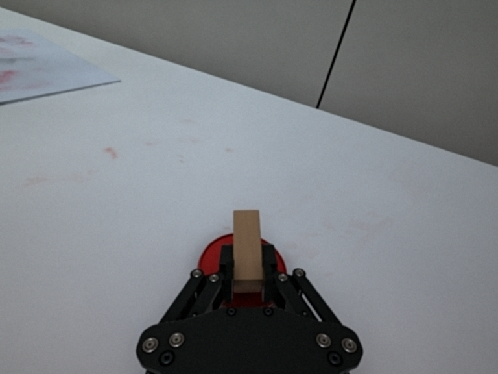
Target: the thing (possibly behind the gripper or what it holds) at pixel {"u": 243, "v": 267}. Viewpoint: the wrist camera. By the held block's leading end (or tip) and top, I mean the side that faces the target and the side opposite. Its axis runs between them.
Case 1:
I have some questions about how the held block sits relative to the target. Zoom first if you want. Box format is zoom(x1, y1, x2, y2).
zoom(150, 160, 330, 340)
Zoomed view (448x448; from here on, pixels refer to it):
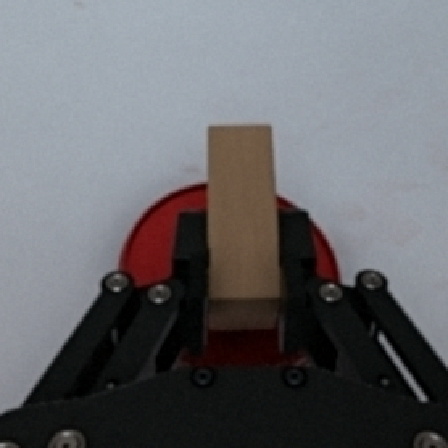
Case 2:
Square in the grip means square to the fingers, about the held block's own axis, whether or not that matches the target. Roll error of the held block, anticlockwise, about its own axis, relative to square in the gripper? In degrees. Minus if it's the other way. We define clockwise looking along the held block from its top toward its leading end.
+1.3
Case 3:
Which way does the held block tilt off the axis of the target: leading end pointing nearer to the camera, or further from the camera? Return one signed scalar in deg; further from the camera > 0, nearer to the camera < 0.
+18.1
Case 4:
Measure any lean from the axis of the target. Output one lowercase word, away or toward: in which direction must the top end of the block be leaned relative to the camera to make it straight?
away
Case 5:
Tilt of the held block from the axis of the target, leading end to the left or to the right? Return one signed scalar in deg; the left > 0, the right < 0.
-3.7
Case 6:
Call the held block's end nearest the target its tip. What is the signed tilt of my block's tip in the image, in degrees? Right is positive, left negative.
3.7°
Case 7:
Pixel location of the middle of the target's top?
(233, 266)
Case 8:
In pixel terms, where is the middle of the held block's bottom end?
(239, 245)
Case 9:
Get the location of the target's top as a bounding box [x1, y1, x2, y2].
[120, 180, 341, 376]
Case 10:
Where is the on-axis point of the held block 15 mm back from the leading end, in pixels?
(240, 226)
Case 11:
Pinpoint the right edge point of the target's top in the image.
(341, 298)
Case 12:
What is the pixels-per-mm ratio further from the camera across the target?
3.0
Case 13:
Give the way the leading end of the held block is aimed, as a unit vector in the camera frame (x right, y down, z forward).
[-0.03, 0.55, 0.83]
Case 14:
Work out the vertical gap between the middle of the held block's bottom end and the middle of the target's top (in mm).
9
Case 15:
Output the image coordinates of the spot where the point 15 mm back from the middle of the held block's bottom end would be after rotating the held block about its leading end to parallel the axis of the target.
(248, 211)
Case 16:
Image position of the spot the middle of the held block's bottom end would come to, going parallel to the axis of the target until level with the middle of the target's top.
(234, 264)
